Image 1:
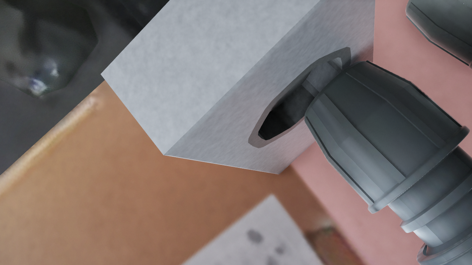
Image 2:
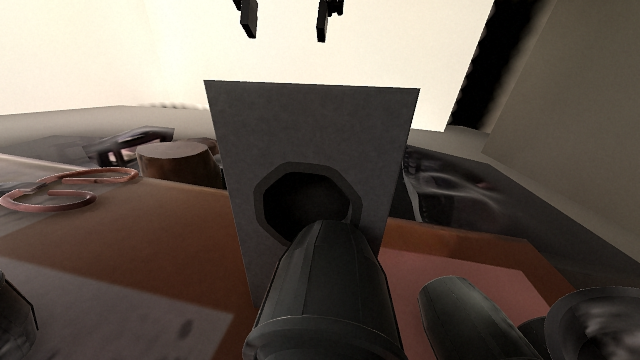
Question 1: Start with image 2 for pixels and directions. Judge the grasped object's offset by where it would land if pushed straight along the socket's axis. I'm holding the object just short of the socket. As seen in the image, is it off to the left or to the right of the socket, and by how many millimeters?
To the right, 14.4 mm
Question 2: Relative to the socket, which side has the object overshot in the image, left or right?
Right
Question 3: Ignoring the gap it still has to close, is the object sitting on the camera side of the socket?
No
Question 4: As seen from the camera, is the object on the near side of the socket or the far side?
far
